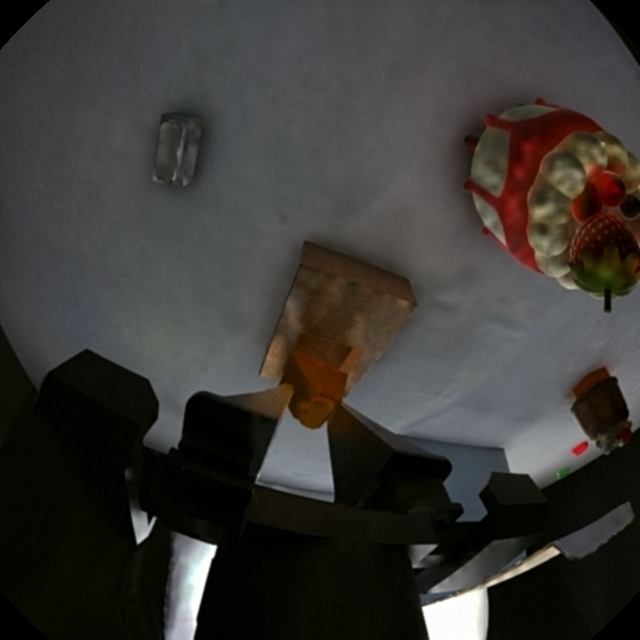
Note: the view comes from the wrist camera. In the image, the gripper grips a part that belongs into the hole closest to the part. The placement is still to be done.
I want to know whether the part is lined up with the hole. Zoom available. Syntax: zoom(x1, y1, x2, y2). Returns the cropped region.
zoom(220, 260, 410, 450)
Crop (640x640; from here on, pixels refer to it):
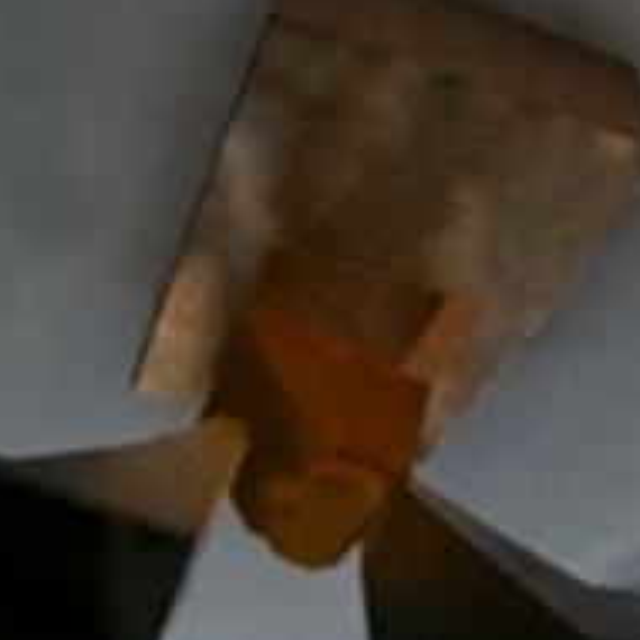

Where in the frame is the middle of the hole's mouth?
[341, 344]

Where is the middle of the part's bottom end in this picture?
[309, 401]

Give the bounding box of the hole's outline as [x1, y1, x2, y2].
[207, 239, 489, 428]

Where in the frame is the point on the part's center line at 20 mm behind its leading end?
[278, 492]

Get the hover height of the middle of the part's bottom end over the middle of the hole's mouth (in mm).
3.8 mm

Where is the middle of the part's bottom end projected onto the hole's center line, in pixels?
[340, 362]

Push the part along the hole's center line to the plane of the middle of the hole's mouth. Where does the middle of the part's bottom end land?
[311, 384]

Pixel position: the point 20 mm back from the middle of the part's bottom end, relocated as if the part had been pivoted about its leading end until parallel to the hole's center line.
[301, 502]

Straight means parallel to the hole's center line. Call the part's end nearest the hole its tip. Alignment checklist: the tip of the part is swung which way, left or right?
right

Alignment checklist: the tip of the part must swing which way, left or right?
left

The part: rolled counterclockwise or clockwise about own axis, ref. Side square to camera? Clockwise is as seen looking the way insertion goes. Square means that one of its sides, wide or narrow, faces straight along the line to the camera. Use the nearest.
clockwise

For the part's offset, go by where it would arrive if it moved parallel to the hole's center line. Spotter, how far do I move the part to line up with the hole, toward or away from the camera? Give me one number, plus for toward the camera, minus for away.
+11.2 mm

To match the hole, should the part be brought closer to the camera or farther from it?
Closer

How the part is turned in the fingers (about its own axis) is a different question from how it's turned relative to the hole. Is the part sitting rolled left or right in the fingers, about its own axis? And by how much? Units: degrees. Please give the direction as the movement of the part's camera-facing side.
right, 2.3°

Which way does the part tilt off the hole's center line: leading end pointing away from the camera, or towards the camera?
away

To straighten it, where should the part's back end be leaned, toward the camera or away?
It should be leaned away from the camera.
